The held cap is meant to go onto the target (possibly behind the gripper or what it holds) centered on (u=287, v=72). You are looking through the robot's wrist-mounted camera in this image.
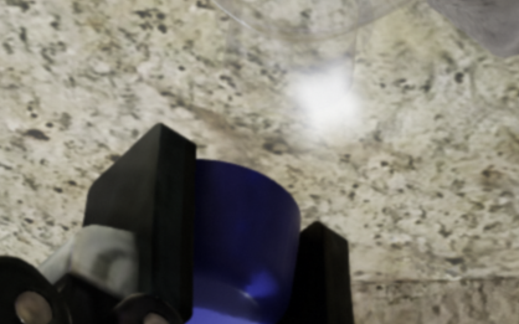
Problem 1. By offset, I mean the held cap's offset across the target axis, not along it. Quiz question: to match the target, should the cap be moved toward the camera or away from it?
Toward it

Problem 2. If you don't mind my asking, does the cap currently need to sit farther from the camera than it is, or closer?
closer

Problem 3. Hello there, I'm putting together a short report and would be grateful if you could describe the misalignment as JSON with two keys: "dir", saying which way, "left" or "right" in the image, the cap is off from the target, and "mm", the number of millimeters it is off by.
{"dir": "left", "mm": 10}

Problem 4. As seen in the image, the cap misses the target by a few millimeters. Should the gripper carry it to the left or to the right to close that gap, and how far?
To the right, 10 mm
